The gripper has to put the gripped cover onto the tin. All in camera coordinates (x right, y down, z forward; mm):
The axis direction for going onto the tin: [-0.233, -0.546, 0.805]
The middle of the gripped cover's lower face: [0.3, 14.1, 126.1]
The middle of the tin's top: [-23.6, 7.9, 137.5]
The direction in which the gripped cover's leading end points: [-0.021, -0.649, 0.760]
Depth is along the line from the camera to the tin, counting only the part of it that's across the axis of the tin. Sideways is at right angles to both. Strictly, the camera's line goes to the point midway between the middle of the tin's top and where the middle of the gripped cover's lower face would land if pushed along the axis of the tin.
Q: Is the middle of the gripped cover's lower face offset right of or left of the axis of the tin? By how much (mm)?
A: 20 mm right

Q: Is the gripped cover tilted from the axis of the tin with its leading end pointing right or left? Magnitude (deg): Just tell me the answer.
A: 13° right

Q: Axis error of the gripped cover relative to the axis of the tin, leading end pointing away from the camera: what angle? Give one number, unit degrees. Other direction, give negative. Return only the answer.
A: -5
